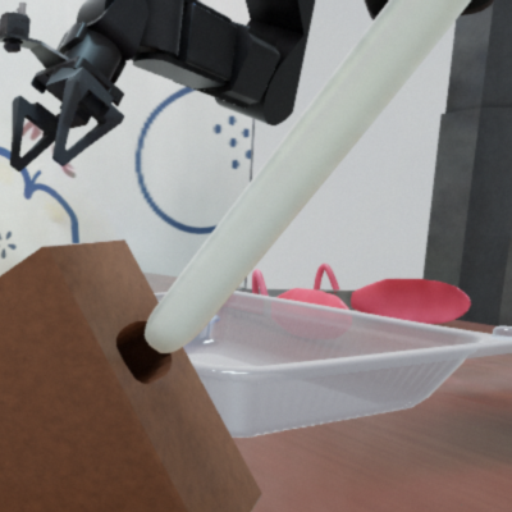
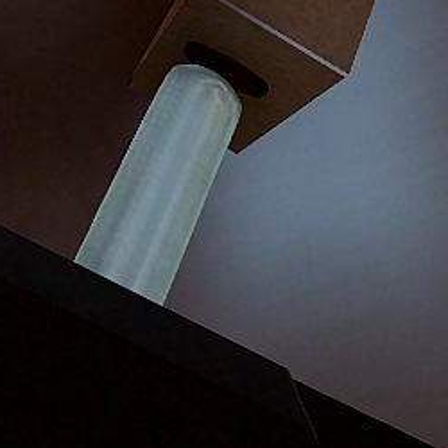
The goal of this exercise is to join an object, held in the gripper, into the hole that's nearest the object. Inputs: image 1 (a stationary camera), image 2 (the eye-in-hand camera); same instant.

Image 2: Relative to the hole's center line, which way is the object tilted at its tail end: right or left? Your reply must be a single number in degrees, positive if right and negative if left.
1
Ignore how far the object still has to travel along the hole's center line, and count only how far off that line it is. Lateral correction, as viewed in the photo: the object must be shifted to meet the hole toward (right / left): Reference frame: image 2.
Right
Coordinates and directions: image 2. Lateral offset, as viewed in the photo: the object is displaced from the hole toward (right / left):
Left
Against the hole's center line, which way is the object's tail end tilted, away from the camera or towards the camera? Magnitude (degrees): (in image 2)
23 degrees towards
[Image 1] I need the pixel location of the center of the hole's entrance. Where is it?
(145, 351)
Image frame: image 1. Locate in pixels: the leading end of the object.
(157, 346)
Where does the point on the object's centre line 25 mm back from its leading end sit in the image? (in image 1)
(249, 228)
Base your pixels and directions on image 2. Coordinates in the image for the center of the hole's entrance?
(225, 70)
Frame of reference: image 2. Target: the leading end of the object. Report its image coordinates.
(211, 77)
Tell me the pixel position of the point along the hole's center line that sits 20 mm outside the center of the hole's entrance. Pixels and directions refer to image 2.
(186, 149)
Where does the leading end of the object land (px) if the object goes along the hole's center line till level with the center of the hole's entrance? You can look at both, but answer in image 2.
(217, 65)
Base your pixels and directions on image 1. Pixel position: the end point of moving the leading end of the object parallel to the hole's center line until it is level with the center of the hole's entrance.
(142, 354)
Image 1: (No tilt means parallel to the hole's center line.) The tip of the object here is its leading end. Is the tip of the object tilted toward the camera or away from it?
away
